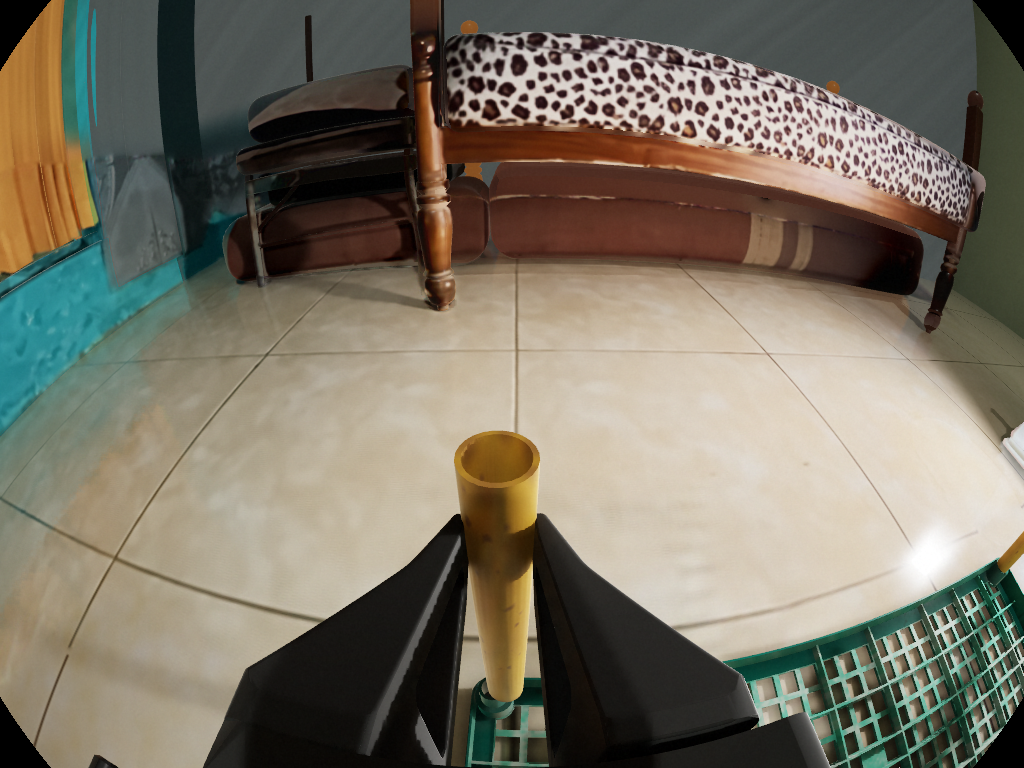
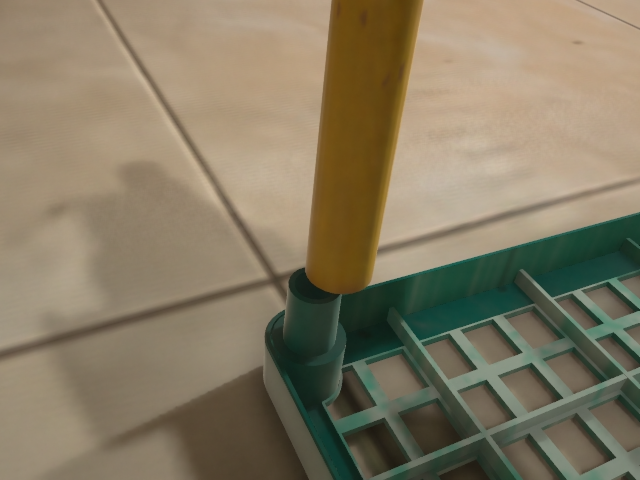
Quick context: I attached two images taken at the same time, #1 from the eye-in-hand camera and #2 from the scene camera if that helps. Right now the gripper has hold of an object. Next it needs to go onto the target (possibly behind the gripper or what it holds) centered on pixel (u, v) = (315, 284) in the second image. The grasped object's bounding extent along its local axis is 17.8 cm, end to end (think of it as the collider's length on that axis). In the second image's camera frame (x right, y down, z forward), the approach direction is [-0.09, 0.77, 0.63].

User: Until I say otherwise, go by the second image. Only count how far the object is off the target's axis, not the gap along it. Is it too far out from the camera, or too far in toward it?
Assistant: Too far out from the camera, 4.4 mm.
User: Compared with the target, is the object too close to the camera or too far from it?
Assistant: Too far
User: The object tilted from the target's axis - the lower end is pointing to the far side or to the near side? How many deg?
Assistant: 2 degrees to the near side
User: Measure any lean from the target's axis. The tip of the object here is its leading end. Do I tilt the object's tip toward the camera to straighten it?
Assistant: No.
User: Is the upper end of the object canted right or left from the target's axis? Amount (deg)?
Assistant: 0 degrees
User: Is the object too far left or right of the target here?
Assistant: right
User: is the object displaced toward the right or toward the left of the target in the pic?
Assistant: toward the right
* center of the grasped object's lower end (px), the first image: [505, 686]
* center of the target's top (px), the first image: [492, 687]
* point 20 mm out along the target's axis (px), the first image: [490, 679]
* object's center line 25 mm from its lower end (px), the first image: [504, 673]
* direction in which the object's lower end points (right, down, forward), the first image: [0.00, 0.85, 0.53]
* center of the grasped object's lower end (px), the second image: [338, 271]
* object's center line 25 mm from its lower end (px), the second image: [349, 199]
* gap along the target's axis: 2.5 mm
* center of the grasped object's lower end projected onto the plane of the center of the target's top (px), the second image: [337, 277]
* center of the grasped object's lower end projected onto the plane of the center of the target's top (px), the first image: [505, 687]
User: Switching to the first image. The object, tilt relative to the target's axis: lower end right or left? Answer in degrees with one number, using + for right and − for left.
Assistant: -1
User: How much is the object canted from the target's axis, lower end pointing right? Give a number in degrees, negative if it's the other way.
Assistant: -1
